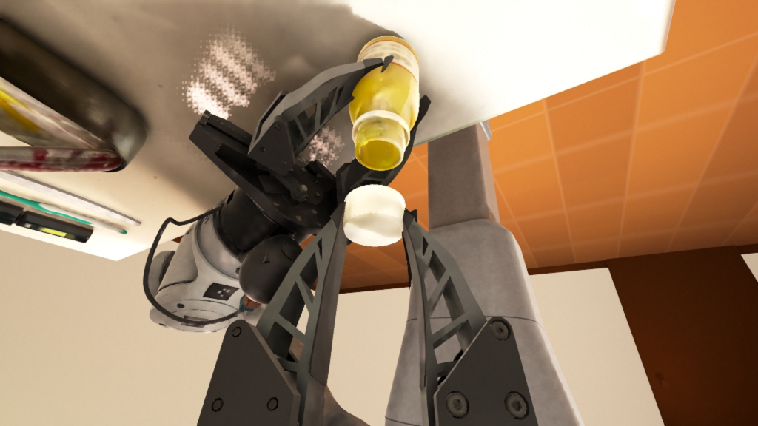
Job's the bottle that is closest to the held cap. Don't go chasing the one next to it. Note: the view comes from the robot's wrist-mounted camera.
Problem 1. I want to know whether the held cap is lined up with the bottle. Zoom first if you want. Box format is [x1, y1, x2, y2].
[270, 110, 450, 290]
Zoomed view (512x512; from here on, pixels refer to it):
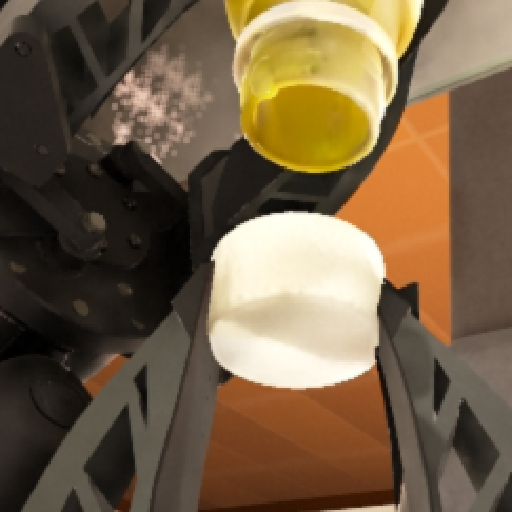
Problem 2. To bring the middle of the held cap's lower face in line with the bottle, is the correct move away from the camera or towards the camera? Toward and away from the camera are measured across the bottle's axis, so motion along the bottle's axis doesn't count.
Towards
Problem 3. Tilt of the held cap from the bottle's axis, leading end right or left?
Left
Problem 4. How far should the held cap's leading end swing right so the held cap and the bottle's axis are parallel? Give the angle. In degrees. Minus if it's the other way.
+3.7
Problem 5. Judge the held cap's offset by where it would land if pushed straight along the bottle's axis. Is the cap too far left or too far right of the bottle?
right
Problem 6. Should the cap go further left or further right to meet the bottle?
left
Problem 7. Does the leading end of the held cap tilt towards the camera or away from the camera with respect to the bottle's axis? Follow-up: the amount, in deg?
6.6° away
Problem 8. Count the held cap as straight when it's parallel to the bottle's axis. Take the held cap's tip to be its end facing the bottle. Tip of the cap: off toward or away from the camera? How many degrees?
Away, 6.6°
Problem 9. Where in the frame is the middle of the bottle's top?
(306, 128)
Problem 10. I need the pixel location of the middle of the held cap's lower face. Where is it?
(297, 269)
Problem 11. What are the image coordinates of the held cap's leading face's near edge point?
(303, 210)
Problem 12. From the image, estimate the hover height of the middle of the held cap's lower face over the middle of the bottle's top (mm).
23.7
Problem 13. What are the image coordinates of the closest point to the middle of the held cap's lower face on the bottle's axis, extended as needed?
(295, 234)
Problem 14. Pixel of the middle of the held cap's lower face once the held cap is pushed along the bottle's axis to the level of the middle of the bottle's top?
(307, 167)
